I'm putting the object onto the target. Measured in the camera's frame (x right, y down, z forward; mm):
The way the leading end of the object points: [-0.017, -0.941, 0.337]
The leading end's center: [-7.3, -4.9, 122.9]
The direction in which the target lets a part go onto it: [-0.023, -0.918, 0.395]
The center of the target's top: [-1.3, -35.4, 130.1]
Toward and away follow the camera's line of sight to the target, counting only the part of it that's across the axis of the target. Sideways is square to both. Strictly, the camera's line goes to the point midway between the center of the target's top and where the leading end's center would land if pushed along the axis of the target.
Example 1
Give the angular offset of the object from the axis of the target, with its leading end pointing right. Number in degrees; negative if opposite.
0
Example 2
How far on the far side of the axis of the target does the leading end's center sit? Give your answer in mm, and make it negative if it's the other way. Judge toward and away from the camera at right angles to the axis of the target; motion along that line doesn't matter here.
6
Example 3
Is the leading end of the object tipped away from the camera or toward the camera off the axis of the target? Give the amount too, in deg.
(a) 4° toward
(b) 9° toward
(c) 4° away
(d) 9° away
a
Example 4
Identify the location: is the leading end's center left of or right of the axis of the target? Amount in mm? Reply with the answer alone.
Left, 7 mm
